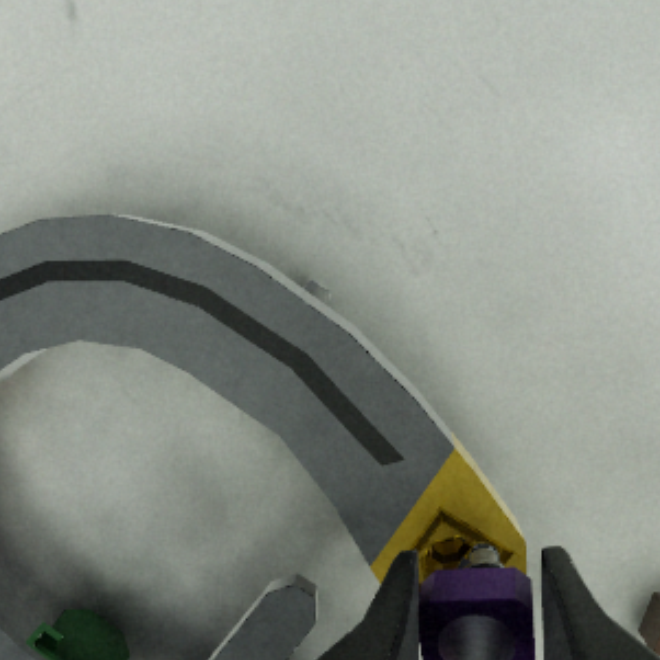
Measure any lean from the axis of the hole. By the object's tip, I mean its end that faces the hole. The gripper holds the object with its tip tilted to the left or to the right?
The tip is tilted to the right.
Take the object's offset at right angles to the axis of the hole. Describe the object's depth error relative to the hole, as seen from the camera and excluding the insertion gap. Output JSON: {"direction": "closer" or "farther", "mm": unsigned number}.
{"direction": "closer", "mm": 3}
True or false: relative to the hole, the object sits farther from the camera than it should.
False
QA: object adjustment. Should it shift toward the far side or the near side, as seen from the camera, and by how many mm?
Far side, 3 mm
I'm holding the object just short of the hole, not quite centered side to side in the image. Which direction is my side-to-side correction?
Leftward.
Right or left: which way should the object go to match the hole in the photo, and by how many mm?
Left, 8 mm
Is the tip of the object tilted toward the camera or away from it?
toward
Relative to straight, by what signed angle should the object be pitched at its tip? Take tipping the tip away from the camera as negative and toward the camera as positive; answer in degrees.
-7.4°
